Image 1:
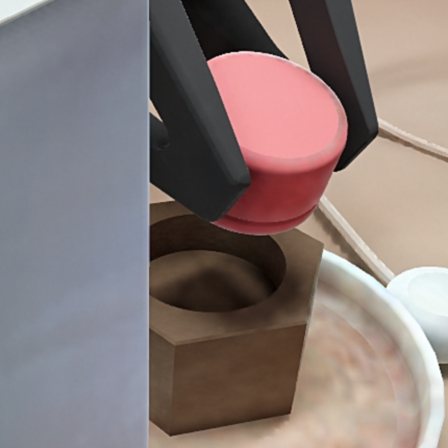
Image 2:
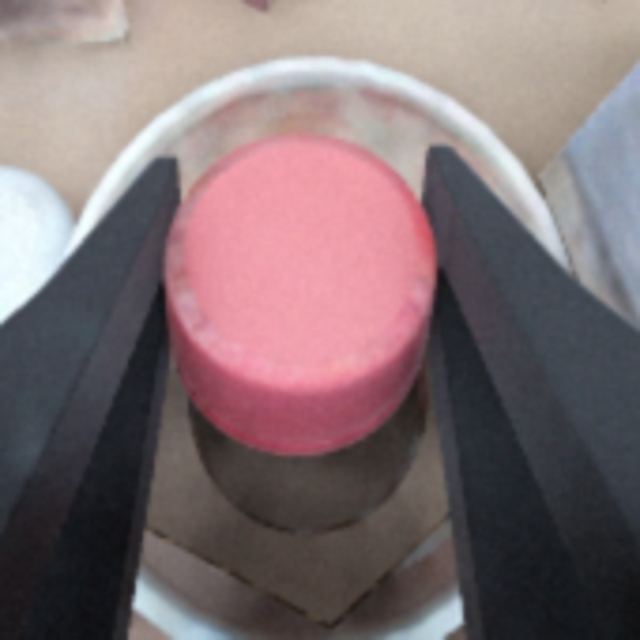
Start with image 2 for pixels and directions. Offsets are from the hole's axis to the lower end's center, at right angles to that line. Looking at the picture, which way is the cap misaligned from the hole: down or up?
Up

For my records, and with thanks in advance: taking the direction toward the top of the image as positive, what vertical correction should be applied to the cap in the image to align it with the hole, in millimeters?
-6.5 mm

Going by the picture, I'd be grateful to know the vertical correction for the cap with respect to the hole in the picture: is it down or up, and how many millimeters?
Down, 6.5 mm

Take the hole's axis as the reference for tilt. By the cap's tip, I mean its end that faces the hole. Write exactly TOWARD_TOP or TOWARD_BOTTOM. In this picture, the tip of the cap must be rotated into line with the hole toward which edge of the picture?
TOWARD_TOP

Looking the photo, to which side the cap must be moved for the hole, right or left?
Right

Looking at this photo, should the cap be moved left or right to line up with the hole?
It should be moved right.

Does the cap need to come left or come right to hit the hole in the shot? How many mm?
Right, 1.8 mm
